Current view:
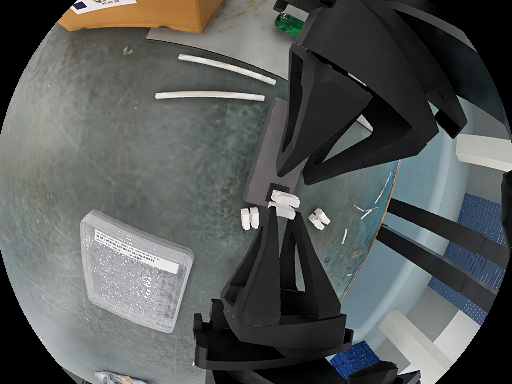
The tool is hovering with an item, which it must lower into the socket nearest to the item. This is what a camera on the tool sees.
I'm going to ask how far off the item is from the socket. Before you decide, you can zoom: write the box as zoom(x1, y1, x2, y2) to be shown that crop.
zoom(220, 130, 320, 230)
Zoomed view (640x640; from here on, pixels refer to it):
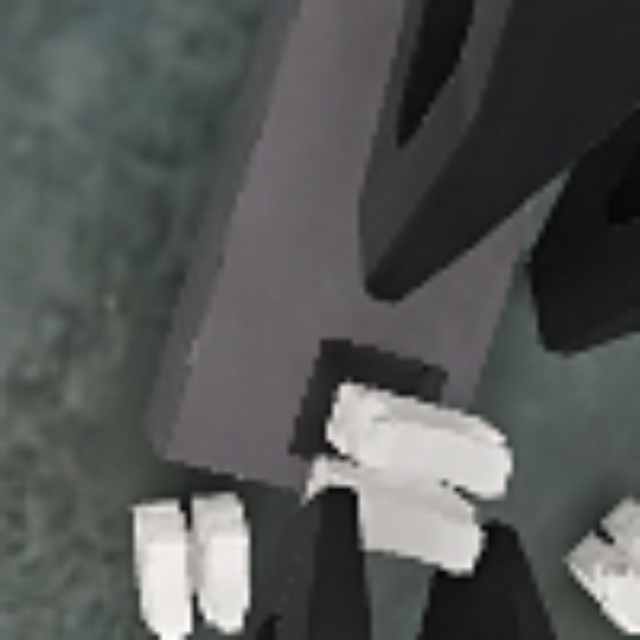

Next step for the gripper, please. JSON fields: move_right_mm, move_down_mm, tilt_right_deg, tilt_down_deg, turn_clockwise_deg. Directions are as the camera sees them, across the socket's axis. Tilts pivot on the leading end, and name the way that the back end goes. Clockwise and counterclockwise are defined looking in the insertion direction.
{"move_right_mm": 6.8, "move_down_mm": 0.9, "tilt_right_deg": 1, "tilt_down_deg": -1, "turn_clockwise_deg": 0}

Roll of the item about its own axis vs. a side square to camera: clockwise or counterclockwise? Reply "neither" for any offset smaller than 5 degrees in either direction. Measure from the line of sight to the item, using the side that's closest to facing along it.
Counterclockwise

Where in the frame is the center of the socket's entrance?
(369, 411)

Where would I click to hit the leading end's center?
(390, 463)

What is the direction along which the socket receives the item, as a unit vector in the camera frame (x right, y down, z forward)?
[-0.20, -0.23, 0.95]

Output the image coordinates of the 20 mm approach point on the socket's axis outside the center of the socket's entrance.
(416, 447)

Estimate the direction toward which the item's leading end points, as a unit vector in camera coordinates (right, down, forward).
[-0.19, -0.25, 0.95]

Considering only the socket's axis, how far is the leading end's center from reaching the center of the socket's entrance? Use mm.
28.8 mm

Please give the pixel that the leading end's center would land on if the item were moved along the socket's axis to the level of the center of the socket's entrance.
(325, 408)

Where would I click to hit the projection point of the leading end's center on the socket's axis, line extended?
(440, 466)
